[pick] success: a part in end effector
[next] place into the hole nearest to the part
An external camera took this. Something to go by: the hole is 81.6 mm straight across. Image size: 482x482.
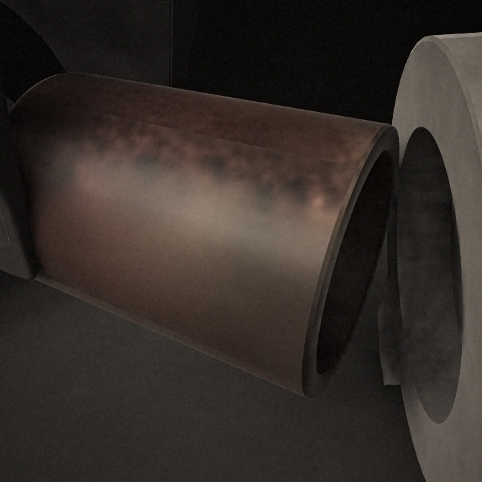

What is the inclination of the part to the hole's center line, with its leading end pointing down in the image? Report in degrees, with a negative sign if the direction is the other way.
19
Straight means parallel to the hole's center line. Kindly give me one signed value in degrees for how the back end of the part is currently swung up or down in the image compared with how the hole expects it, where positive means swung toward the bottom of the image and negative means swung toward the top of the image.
-19°
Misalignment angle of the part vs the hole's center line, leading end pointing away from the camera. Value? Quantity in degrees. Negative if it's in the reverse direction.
-16
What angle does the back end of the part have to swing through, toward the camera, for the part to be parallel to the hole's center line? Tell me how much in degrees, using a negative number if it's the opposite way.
16
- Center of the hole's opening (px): (422,273)
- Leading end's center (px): (358,264)
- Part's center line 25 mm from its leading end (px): (279,240)
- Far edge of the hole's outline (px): (397,273)
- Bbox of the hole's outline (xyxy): [396, 127, 462, 422]
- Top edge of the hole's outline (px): (414,130)
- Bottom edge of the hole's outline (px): (430,419)
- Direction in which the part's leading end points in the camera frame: [0.91, 0.27, -0.32]
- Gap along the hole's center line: 17.5 mm
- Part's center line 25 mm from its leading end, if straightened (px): (272,268)
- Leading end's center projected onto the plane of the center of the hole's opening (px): (420,261)
